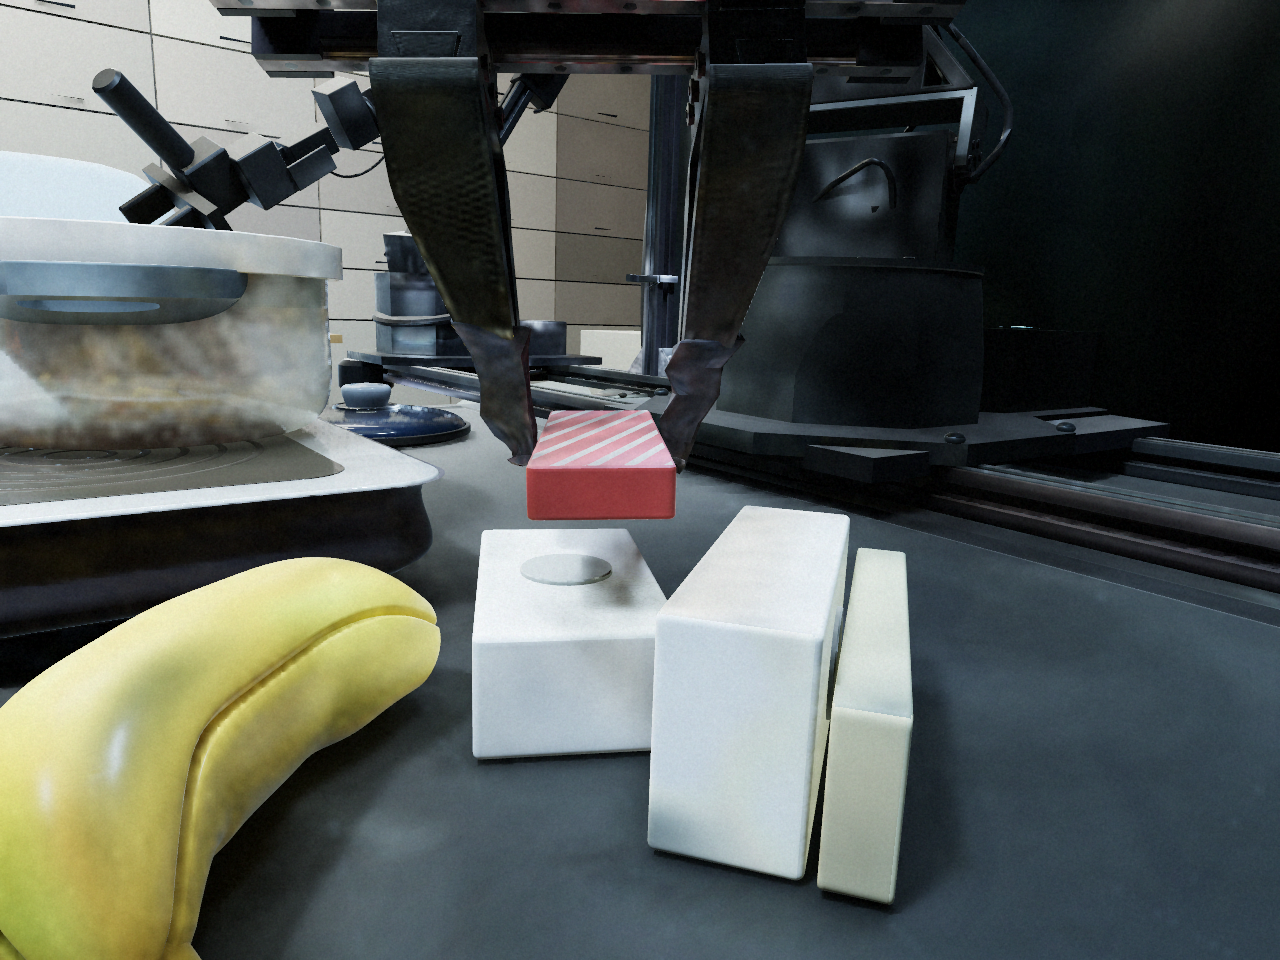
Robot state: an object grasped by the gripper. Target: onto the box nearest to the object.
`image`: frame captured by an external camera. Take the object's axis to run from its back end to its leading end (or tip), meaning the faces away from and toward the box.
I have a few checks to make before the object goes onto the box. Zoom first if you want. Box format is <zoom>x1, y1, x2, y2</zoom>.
<zoom>430, 360, 700, 630</zoom>
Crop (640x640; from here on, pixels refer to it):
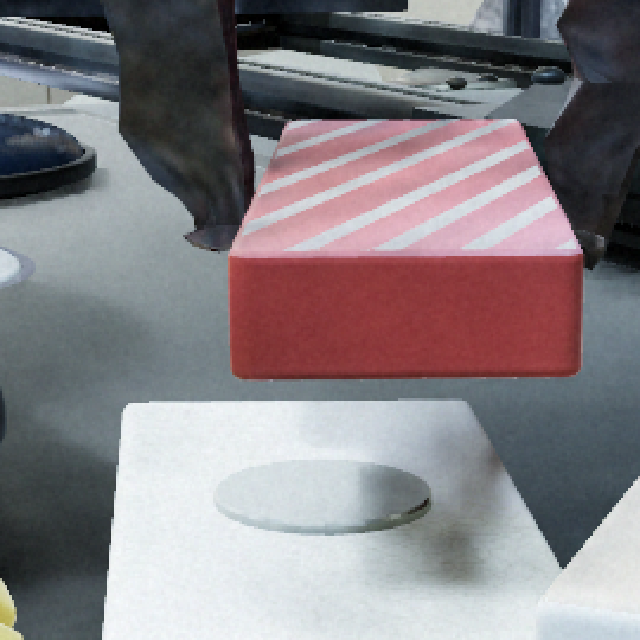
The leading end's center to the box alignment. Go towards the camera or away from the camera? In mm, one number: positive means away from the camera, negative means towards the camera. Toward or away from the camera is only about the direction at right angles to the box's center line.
-7.2
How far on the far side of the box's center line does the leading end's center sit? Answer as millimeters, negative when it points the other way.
7.2
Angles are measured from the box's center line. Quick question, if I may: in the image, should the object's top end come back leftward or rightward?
It should come back 2° rightward.
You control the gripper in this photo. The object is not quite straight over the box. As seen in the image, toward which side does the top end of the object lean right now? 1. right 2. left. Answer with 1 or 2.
2
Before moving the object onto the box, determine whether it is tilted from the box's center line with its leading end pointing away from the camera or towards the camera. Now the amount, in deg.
0 degrees
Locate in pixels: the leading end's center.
(405, 274)
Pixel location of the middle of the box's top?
(325, 489)
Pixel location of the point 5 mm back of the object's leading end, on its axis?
(405, 219)
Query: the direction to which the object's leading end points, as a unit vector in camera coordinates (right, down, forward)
[0.00, 0.98, 0.20]
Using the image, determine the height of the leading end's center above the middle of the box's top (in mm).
17.7 mm
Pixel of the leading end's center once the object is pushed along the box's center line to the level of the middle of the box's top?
(400, 466)
